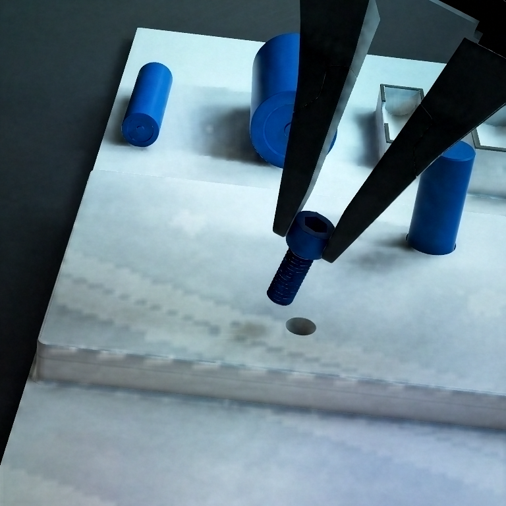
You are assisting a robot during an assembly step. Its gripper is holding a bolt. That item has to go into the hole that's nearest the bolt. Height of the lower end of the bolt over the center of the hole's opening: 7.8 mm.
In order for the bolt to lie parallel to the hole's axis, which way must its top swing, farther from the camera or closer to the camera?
Farther
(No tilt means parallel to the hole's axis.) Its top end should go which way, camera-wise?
Away from the camera.
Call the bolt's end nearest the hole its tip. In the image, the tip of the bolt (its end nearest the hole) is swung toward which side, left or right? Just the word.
left
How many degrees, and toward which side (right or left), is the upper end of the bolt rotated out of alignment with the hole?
15° to the right
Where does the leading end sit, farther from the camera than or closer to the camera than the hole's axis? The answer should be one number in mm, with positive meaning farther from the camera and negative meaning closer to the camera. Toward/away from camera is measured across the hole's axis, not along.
2
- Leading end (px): (279, 297)
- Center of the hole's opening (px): (300, 326)
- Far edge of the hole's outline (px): (301, 317)
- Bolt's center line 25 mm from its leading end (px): (311, 234)
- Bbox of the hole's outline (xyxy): [285, 317, 315, 334]
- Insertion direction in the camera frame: [-0.11, 0.84, 0.52]
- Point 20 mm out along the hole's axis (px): (309, 269)
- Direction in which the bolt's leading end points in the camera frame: [-0.36, 0.74, 0.57]
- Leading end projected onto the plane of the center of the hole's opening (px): (276, 319)
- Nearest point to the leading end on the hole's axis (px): (304, 304)
